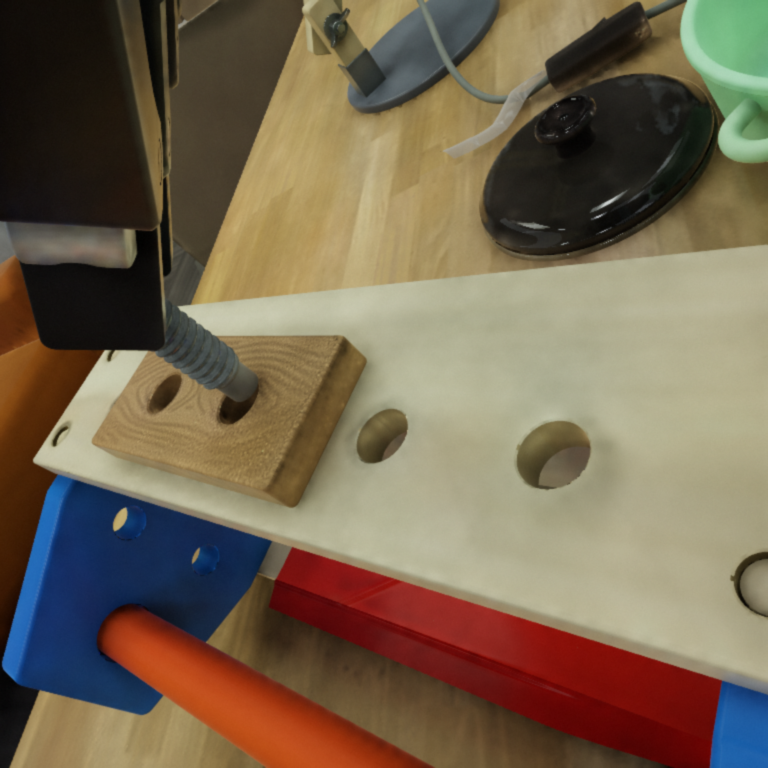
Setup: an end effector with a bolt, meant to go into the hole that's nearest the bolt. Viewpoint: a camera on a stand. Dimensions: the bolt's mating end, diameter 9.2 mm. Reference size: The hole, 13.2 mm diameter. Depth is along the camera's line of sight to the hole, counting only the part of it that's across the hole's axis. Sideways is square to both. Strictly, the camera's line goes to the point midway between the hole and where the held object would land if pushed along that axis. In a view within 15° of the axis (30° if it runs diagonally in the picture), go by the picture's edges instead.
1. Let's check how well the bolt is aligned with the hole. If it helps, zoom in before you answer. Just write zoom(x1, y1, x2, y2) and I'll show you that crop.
zoom(160, 320, 310, 470)
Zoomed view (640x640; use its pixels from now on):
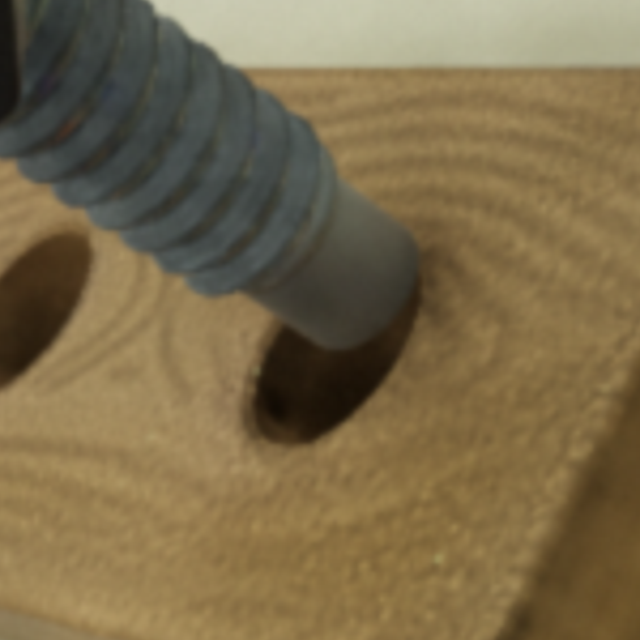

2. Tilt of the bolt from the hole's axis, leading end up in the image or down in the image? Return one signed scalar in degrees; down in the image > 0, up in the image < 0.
-1

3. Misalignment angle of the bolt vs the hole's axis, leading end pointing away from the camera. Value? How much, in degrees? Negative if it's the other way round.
4

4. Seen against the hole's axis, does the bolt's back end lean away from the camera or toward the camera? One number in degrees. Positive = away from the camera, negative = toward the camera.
-4

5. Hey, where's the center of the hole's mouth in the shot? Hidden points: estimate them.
[330, 344]

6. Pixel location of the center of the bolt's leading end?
[369, 290]

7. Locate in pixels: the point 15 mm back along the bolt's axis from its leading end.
[181, 156]

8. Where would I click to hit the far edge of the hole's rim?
[285, 309]

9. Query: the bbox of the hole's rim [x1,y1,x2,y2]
[247, 248, 415, 442]

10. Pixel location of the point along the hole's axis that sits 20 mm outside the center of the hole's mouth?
[67, 151]

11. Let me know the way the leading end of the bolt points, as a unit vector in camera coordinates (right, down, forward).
[0.53, 0.49, 0.69]

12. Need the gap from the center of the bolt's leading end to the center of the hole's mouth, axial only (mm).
0.7

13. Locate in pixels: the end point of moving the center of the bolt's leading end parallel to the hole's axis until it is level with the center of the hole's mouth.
[378, 297]
